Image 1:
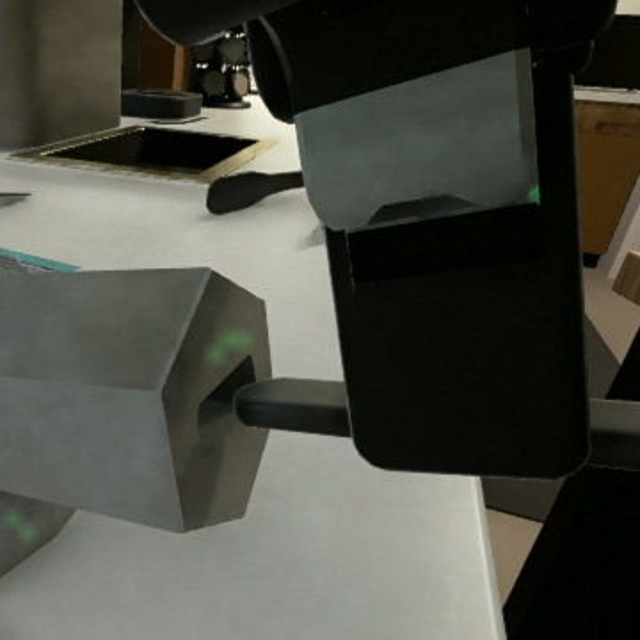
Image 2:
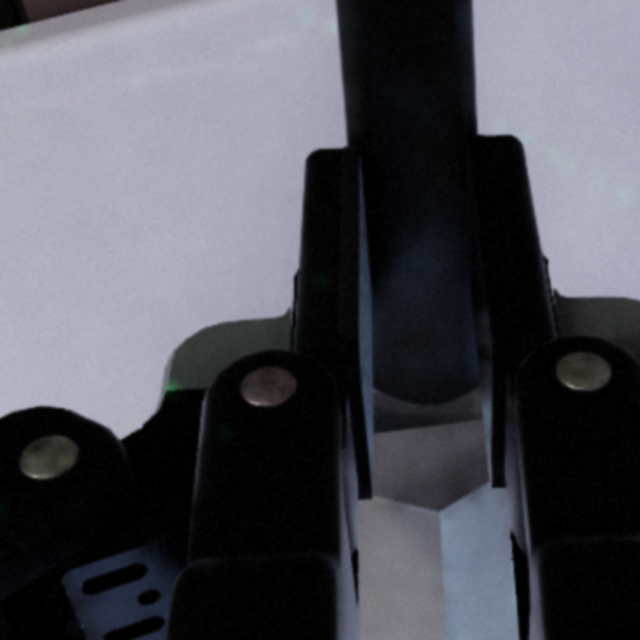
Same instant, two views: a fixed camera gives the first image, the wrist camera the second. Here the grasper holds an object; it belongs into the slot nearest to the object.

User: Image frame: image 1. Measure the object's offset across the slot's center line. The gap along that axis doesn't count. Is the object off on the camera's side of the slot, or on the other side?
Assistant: the camera's side

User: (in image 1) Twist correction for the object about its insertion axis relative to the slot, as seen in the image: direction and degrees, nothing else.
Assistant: counterclockwise 11.2°

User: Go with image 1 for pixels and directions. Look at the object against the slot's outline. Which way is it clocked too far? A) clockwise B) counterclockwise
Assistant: A

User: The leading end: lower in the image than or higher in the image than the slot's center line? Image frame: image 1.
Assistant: higher

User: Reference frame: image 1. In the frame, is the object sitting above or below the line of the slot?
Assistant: Above

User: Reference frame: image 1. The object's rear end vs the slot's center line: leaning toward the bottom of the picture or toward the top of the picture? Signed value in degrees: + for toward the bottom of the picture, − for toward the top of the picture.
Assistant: -0.3
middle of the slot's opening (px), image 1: (229, 403)
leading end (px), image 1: (238, 397)
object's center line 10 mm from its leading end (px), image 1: (305, 403)
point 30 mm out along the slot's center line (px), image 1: (450, 425)
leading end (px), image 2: (427, 402)
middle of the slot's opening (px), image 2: (416, 407)
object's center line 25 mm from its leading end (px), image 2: (419, 247)
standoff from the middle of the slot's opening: 2.2 mm
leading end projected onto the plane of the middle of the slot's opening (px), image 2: (427, 414)
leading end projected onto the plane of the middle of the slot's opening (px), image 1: (224, 396)
